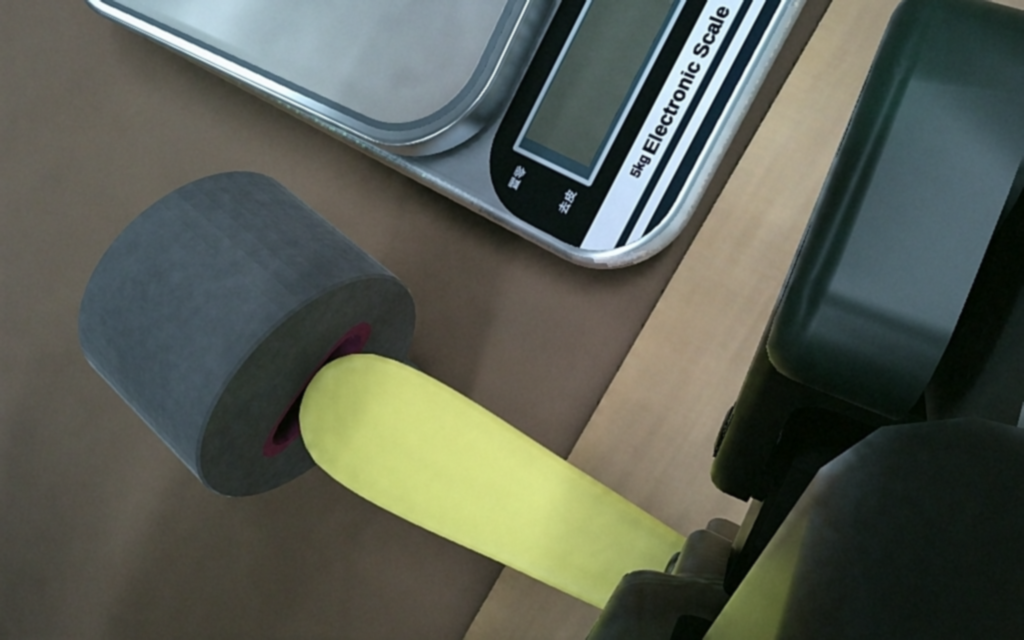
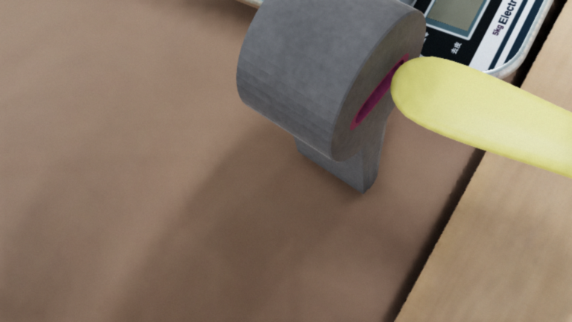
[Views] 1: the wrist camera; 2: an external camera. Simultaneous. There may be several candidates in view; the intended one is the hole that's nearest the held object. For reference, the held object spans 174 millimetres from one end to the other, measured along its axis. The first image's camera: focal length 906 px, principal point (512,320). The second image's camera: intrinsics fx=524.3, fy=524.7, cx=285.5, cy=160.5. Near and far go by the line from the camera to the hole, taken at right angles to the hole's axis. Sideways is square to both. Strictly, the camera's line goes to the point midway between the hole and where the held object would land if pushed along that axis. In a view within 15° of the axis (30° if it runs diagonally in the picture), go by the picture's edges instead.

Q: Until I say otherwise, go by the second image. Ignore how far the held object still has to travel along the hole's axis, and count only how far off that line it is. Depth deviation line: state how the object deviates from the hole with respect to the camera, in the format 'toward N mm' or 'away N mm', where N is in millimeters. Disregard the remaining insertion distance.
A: toward 6.7 mm
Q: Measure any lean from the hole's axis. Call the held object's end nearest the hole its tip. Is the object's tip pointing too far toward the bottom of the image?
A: Yes
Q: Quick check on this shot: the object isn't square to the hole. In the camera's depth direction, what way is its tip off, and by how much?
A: Toward the camera, 11°
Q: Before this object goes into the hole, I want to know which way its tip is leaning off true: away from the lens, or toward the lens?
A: Toward the lens
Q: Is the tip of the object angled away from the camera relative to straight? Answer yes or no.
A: no
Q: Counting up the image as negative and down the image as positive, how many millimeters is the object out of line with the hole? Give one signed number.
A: -5.9 mm
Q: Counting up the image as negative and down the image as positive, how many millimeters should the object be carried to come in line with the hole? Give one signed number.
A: +5.9 mm
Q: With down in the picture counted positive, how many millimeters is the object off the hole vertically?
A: -5.9 mm
